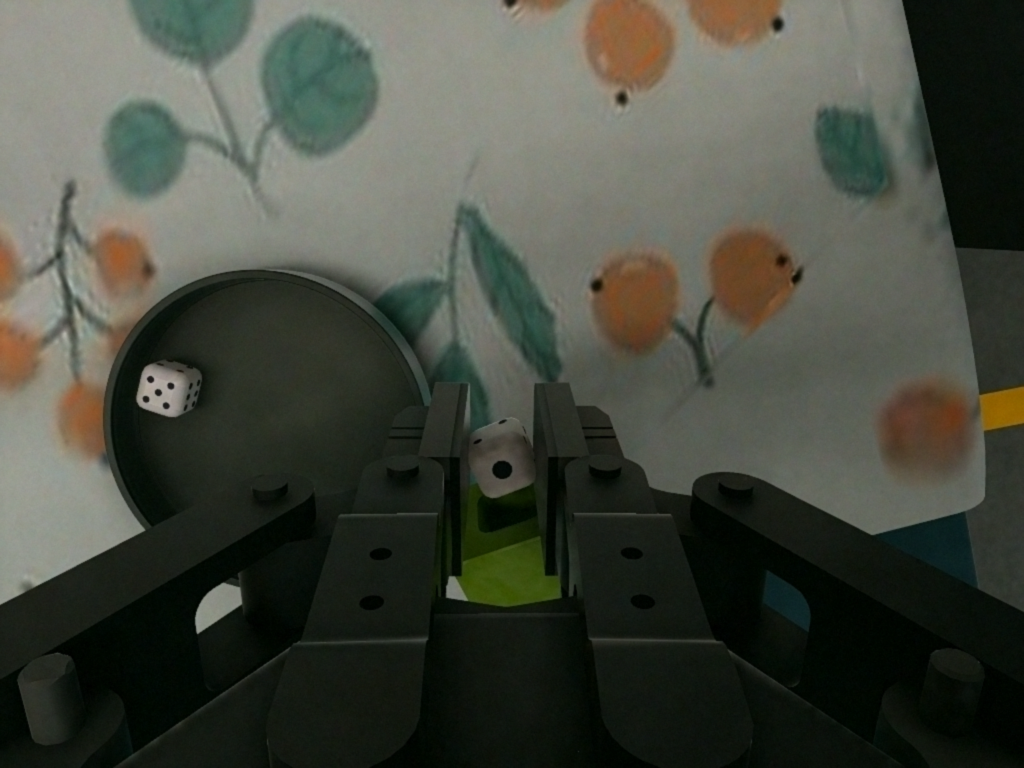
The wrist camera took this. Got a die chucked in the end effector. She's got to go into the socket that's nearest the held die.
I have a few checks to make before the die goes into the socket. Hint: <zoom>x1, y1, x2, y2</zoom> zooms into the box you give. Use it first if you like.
<zoom>400, 410, 600, 610</zoom>
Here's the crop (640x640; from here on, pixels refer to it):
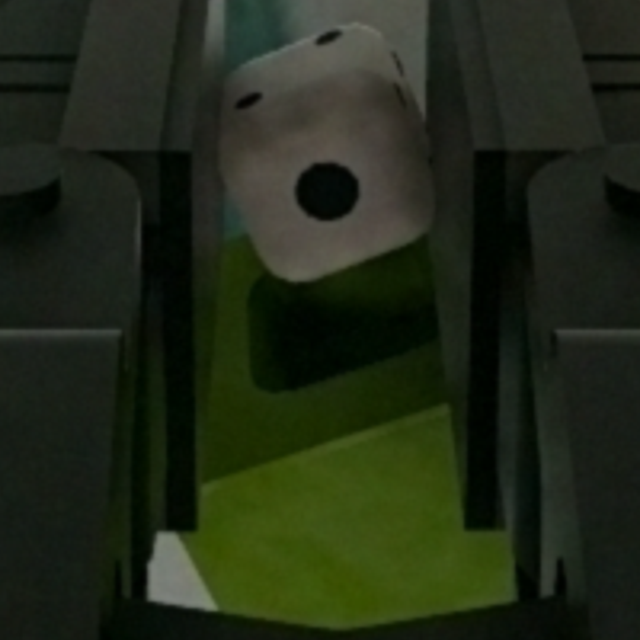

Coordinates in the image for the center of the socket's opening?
[347, 303]

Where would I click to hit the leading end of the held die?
[363, 231]

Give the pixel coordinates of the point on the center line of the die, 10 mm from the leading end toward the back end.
[302, 98]

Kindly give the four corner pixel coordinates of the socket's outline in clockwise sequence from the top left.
[245, 274], [438, 207], [458, 334], [251, 404]

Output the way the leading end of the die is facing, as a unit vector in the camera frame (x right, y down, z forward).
[0.39, 0.87, 0.30]

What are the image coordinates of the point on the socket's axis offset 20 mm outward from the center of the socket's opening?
[234, 63]

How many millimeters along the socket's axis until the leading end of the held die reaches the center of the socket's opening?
6.4 mm

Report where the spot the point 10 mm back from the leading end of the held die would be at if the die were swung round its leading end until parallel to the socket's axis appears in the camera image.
[307, 109]

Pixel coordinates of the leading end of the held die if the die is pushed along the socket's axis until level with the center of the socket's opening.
[398, 307]

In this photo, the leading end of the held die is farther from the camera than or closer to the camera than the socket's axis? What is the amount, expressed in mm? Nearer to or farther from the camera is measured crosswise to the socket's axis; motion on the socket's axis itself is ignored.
Closer, 2.8 mm

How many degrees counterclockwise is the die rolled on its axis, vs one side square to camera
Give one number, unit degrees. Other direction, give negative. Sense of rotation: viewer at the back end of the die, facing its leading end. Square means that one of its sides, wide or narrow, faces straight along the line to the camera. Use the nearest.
-9

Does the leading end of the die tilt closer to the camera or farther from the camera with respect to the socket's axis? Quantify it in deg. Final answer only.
Closer, 10°

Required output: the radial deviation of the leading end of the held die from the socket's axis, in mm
4.1 mm
